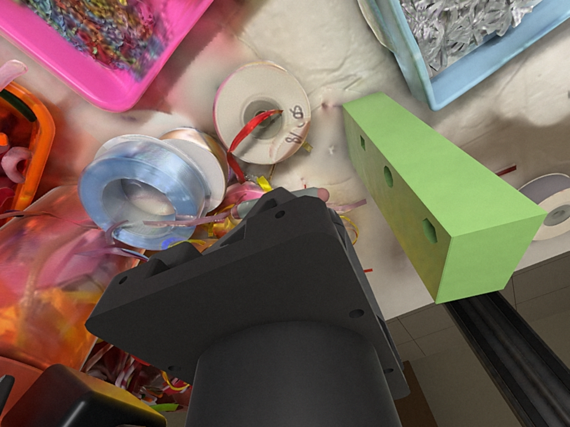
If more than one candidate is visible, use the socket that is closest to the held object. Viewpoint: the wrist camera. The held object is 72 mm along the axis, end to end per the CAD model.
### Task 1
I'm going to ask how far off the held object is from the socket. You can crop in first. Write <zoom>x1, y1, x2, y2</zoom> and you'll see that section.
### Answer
<zoom>280, 130, 410, 260</zoom>
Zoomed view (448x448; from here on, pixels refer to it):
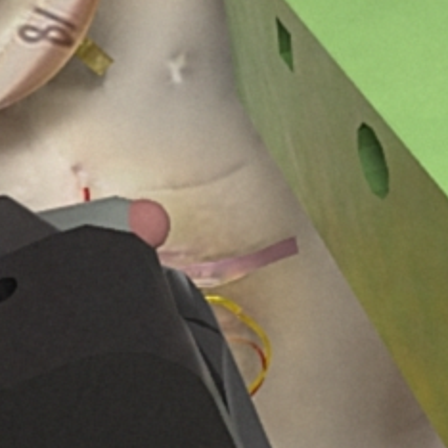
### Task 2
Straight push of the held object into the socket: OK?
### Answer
No. Tilt the held object's rear end 5 degrees down in the image and 22 degrees toward the camera, pivoting on its leading end. Shift the held object 3.9 mm toward the camera. Then slide it straight in.
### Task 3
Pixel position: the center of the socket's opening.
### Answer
(372, 161)
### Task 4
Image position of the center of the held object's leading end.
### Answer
(168, 220)
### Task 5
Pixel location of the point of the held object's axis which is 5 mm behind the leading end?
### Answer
(140, 226)
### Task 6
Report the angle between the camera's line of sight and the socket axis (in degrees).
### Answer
73 degrees
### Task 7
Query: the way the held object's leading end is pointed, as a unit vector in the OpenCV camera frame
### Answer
[0.87, -0.15, -0.47]
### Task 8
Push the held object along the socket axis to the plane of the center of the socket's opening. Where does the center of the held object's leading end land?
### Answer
(365, 163)
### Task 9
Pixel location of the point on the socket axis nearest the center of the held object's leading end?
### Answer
(169, 219)
